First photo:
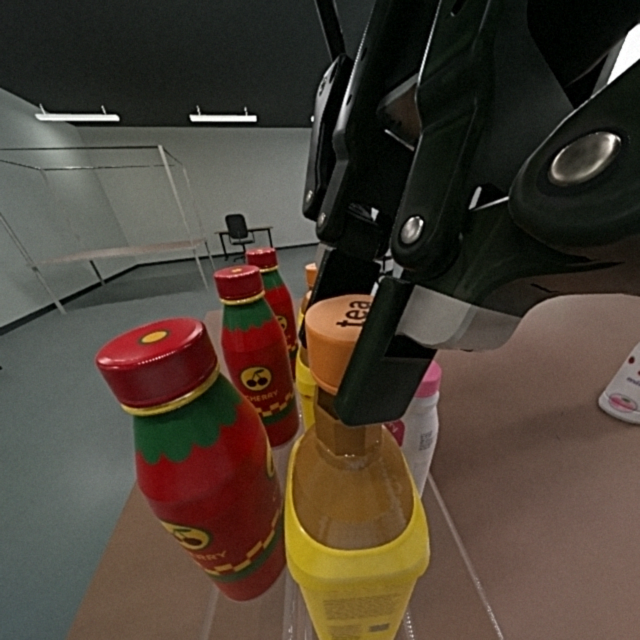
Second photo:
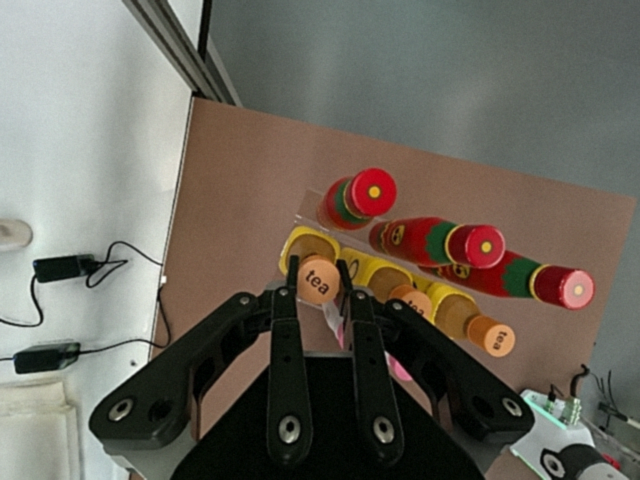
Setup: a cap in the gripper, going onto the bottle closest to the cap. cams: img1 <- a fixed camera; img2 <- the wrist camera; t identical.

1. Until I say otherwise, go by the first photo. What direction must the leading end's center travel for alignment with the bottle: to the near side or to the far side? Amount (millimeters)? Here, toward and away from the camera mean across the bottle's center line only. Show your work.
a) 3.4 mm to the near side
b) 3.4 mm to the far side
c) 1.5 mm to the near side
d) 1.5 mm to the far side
Leading end at (354, 365), bottle at (347, 394)
Gap along the axis ≈ 10.3 mm
Pushed straight on, it lands at (354, 387)
Its miss has a component of 7.0 px to the far side
Scale that way ≈ 2.04 px/mm
Offset = 7.0 / 2.04 = 3.4 mm
Answer: a
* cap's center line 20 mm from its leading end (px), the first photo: (353, 314)
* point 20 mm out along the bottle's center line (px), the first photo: (345, 348)
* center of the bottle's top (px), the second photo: (313, 267)
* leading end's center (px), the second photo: (316, 275)
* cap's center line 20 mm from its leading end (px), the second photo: (318, 281)
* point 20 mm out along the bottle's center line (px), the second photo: (315, 272)
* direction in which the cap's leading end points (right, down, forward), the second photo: [-0.09, -0.04, 1.00]
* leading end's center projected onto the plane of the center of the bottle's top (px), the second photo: (315, 272)

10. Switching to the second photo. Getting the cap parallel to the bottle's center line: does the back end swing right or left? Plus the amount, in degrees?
right, 1°
